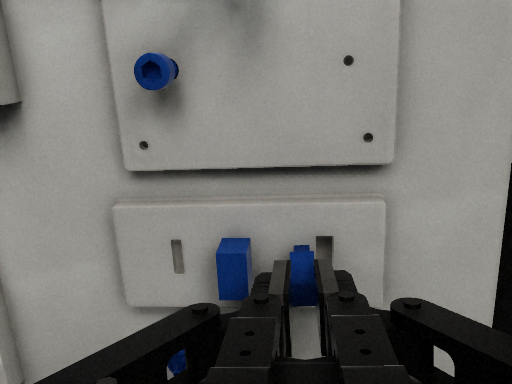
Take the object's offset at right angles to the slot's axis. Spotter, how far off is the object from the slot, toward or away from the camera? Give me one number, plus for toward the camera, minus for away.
-2.9 mm
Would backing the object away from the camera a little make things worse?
Yes
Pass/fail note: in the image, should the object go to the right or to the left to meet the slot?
To the right
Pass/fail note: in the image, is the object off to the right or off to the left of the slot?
Off to the left
